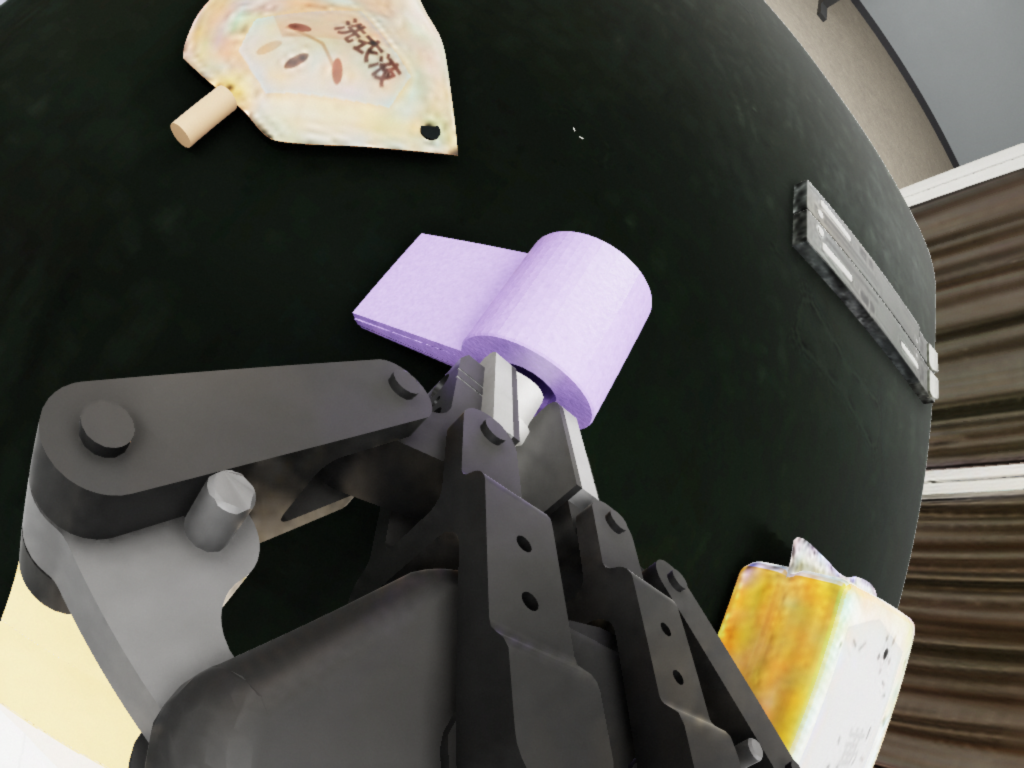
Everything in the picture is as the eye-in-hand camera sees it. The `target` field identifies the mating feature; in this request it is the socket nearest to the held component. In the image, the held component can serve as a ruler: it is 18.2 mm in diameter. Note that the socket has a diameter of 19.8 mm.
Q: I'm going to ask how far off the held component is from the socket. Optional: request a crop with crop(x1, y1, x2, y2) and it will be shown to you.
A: crop(460, 300, 610, 450)
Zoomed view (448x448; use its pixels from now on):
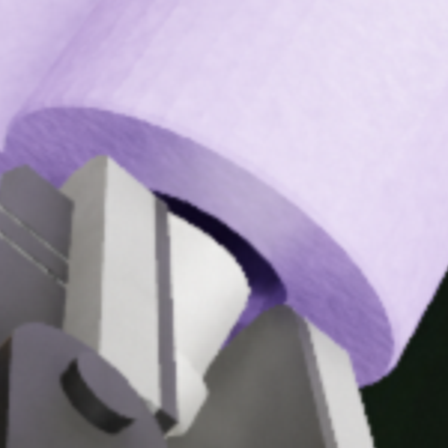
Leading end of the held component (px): (179, 252)
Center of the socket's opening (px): (192, 258)
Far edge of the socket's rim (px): (169, 293)
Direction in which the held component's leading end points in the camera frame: [0.50, -0.78, 0.37]
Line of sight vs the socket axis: 66°
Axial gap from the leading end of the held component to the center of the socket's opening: 0.7 mm
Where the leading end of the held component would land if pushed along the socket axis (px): (183, 246)
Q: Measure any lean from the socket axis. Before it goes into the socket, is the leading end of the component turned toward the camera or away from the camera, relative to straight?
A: toward
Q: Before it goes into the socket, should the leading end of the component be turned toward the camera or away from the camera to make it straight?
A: away
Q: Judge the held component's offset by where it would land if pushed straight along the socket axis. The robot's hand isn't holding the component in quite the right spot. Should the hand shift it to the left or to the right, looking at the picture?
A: It should shift it to the right.
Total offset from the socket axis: 1.7 mm
